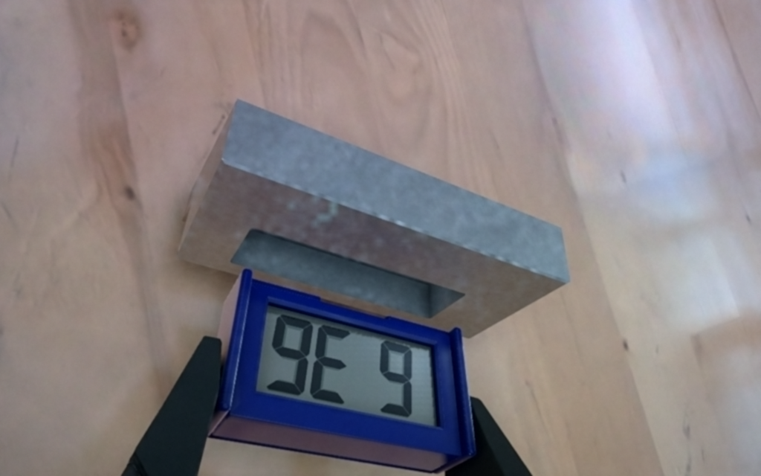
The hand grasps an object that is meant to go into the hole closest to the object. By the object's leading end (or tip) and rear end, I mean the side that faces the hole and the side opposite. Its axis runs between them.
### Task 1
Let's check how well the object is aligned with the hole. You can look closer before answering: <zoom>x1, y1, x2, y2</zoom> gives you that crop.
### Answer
<zoom>80, 16, 540, 476</zoom>
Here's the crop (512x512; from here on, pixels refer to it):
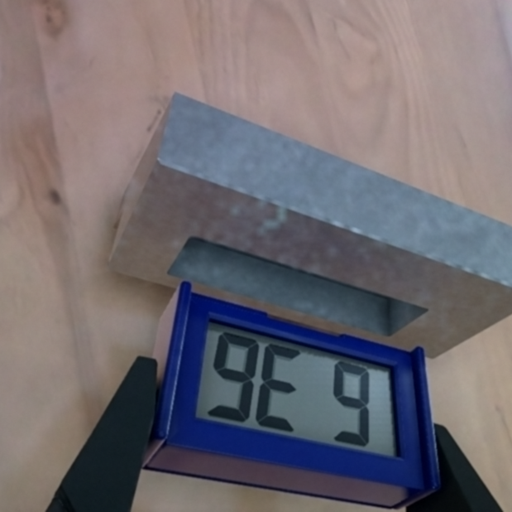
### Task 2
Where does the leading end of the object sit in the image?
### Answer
(297, 332)
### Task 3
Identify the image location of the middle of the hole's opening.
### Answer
(302, 292)
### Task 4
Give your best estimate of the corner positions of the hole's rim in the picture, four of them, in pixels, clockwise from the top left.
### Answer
(190, 234), (430, 309), (389, 337), (165, 274)
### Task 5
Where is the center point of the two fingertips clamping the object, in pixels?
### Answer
(293, 407)
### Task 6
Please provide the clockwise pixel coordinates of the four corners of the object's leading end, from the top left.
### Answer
(182, 277), (425, 346), (388, 375), (159, 317)
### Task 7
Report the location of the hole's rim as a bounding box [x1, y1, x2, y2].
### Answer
[165, 234, 430, 337]
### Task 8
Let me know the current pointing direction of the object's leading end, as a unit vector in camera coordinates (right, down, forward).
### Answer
[-0.01, -0.77, 0.64]
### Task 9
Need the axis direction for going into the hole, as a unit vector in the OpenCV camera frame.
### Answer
[0.04, -0.83, 0.55]
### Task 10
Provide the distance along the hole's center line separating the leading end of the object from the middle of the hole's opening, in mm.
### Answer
12 mm
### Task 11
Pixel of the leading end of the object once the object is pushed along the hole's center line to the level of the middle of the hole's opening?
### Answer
(300, 289)
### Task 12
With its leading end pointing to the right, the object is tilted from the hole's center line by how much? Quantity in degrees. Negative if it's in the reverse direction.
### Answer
-2
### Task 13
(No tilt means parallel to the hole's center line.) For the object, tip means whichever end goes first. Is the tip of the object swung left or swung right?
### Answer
It's swung left.
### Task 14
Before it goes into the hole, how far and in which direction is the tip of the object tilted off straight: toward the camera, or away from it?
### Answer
6° away from the camera
